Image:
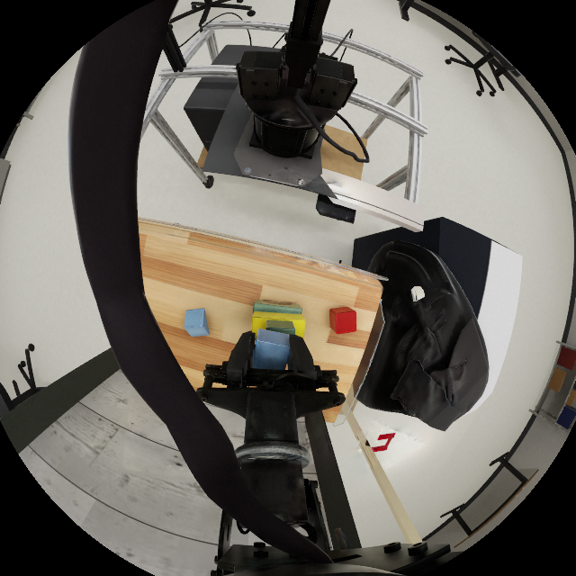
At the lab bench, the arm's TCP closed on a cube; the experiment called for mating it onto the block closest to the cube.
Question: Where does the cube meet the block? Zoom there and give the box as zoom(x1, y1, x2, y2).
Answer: zoom(210, 290, 310, 390)
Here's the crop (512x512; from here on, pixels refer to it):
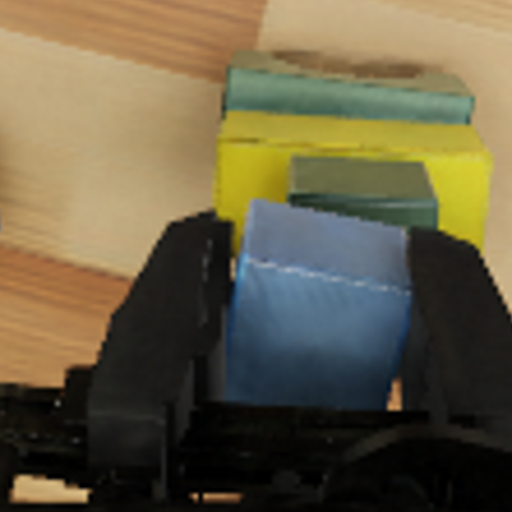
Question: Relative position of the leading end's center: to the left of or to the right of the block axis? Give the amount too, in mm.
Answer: 9.0 mm left
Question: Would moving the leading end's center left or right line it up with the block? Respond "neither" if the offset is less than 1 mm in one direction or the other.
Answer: Right
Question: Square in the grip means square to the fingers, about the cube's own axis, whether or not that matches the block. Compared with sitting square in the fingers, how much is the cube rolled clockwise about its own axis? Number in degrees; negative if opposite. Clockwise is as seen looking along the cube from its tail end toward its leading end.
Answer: 9
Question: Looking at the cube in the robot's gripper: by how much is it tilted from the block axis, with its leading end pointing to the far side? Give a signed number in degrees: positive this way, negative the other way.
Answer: -1
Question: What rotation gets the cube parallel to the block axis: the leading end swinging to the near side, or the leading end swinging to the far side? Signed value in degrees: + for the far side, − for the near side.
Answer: 1
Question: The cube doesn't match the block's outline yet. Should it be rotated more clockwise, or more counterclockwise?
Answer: It should be rotated more counterclockwise.
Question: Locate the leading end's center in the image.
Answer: (312, 281)
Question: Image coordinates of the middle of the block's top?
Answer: (359, 269)
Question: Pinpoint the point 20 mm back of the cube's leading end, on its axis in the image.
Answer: (312, 326)
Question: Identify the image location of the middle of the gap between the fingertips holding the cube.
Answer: (316, 276)
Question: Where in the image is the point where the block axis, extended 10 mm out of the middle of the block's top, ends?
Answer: (361, 289)
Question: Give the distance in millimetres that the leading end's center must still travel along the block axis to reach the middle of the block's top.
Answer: Hard to tell at this size: roughly 3 to 26 mm. A closer look would help.
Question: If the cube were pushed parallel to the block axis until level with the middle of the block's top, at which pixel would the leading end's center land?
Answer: (312, 270)
